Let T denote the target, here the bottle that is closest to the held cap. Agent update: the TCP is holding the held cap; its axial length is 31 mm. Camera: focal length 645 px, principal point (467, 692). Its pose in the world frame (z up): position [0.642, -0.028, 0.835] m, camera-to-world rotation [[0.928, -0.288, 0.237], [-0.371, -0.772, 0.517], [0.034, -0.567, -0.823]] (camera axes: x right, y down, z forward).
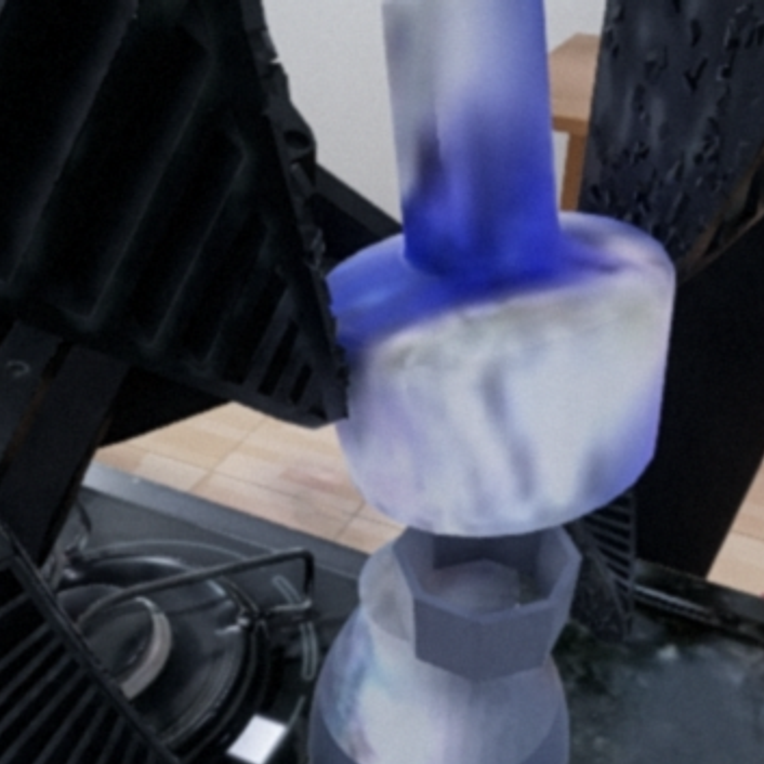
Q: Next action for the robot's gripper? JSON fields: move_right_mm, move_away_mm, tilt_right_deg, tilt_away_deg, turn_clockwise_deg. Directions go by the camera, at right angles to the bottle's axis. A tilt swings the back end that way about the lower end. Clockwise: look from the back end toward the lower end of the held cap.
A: {"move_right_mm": -0.4, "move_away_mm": 6.7, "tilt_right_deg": 9, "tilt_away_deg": -4, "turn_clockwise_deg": 0}
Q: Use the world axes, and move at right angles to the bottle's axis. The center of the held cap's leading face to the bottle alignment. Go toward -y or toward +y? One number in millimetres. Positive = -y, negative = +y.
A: -6.1
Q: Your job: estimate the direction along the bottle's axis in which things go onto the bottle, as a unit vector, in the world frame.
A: [0.00, 0.00, -1.00]
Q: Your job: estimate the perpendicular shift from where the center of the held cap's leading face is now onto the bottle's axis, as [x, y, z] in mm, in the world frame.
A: [2.6, 6.1, 0.0]
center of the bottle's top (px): (486, 551)
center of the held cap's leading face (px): (498, 444)
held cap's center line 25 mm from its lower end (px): (470, 106)
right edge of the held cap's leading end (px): (655, 433)
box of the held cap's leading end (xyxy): [348, 371, 656, 541]
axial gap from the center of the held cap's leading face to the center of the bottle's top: 20.4 mm
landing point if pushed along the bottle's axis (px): (486, 589)
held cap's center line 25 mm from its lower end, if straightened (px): (526, 110)
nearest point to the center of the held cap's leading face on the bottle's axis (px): (498, 405)
